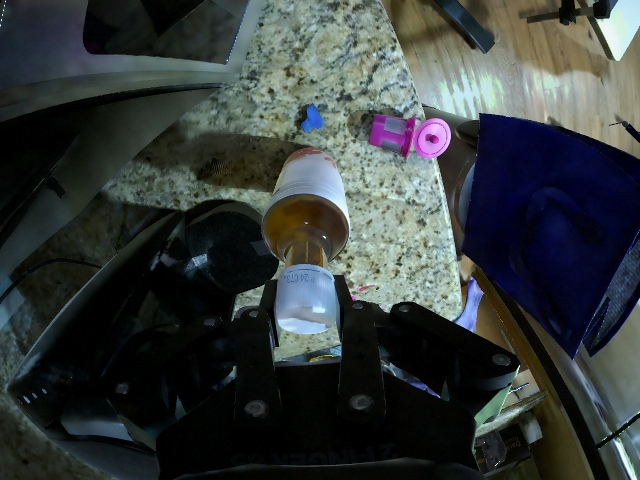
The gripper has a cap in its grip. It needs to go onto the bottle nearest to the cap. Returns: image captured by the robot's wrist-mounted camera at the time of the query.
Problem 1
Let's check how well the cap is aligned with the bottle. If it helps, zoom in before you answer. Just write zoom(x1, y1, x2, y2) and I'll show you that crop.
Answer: zoom(220, 230, 360, 370)
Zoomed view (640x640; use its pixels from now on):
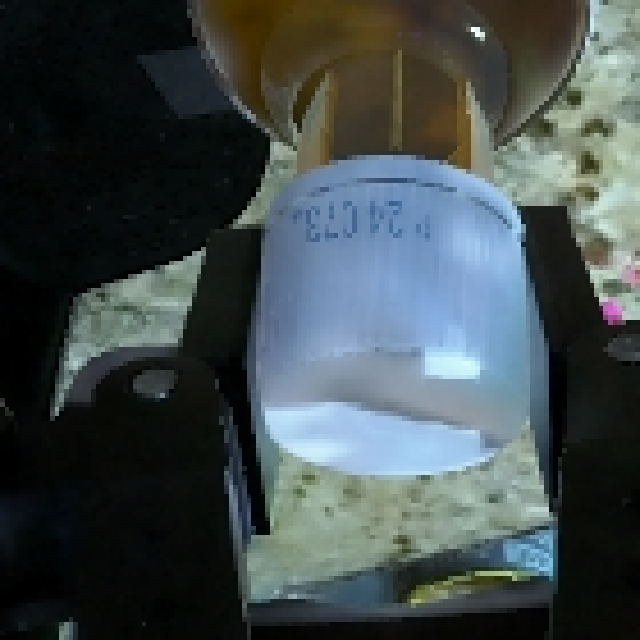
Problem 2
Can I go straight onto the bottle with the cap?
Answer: No. Tilt the cap's tail end 15° nearer to the camera, pivoting on its leading end. Move the cap 4.7 mm further from the camera. Then push it straight on.
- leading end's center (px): [393, 236]
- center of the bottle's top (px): [392, 229]
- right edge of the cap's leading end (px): [524, 240]
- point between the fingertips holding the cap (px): [392, 286]
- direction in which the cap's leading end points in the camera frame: [-0.01, -0.72, 0.69]
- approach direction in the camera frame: [-0.01, -0.51, 0.86]
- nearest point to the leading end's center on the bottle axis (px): [390, 267]
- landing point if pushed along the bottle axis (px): [395, 198]
